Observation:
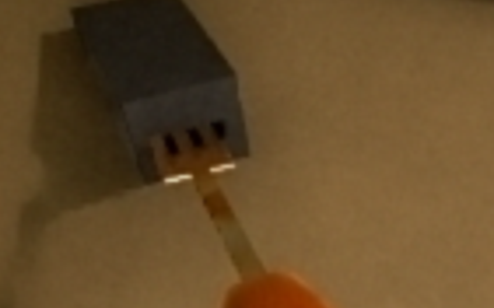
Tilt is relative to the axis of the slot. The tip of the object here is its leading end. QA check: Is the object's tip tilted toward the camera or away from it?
The tip is tilted 13.6° away from the camera.

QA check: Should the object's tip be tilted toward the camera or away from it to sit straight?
The tip should be tilted 13.6° toward the camera.

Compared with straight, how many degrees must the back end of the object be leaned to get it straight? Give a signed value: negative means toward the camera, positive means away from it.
+13.6°

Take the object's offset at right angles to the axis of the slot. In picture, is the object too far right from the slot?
No

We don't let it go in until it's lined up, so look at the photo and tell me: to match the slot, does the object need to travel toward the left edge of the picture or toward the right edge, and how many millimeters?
Toward the right edge, 1.6 mm

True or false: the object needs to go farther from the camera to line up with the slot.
True
